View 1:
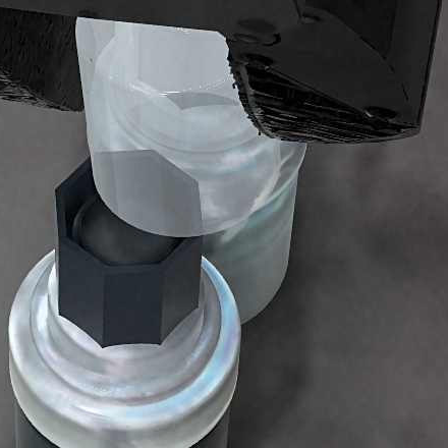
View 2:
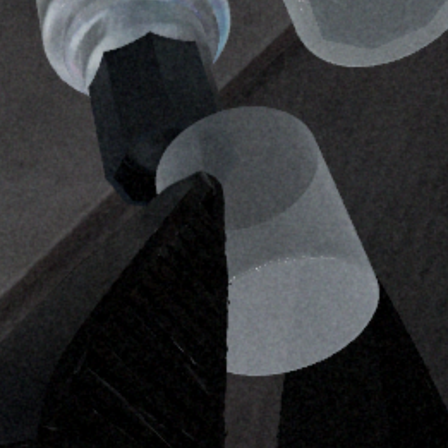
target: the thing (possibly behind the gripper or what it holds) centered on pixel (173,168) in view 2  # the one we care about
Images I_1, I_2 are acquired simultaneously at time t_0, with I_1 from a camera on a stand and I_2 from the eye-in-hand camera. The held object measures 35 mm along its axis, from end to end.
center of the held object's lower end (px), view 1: (186, 163)
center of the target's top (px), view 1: (128, 210)
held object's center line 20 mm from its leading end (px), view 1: (179, 84)
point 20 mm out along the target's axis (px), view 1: (130, 144)
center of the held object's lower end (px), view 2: (238, 172)
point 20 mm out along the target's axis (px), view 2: (195, 254)
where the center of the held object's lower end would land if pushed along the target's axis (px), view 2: (232, 154)
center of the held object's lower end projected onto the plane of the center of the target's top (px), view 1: (185, 178)
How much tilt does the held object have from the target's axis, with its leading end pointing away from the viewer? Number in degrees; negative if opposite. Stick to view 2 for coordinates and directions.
8
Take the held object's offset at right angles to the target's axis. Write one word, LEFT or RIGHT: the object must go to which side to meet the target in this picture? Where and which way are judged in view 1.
LEFT
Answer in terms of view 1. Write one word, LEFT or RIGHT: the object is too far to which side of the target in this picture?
RIGHT
